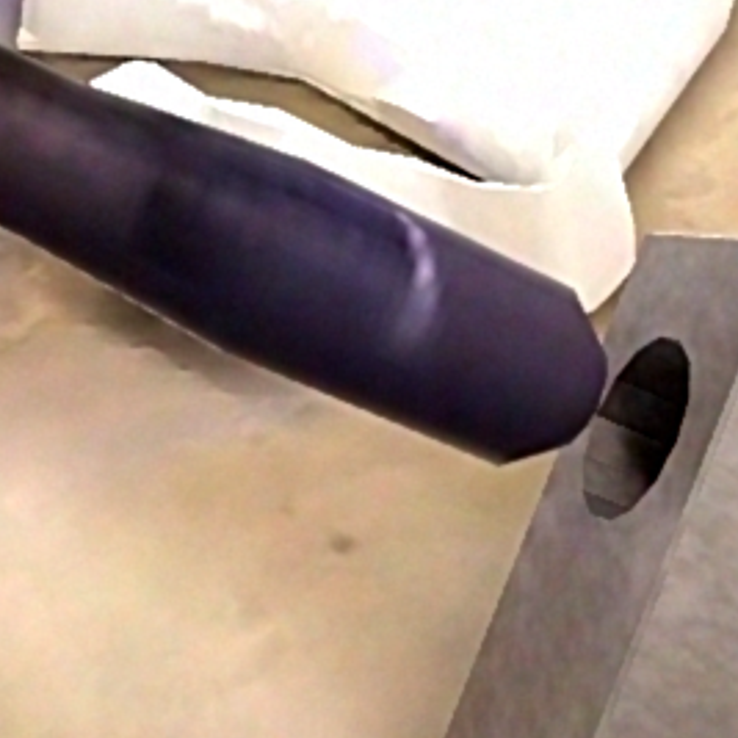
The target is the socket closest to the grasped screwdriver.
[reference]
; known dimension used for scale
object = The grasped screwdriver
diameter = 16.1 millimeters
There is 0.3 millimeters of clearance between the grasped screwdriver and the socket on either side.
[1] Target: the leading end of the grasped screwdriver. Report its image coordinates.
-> (574, 395)

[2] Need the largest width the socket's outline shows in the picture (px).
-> 194

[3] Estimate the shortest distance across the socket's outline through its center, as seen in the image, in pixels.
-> 84

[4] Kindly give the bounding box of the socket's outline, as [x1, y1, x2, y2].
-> [582, 337, 689, 520]

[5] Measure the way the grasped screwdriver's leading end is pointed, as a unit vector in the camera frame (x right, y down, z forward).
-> [0.81, 0.37, 0.44]

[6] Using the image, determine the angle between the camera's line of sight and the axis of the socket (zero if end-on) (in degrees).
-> 65

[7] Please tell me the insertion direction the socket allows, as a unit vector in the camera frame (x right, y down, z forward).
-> [0.85, 0.36, 0.39]

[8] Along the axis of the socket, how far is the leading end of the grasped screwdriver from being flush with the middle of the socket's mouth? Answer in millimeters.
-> 6.2 mm

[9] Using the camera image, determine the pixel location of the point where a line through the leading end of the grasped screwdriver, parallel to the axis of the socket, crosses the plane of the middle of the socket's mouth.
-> (636, 421)

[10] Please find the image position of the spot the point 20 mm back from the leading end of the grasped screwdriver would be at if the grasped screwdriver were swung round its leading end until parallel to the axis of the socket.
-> (356, 304)

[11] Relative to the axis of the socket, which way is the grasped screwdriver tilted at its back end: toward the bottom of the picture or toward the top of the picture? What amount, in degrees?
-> 1° up

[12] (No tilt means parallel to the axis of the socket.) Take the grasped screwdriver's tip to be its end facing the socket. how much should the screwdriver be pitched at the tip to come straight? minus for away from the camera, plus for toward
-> +3°
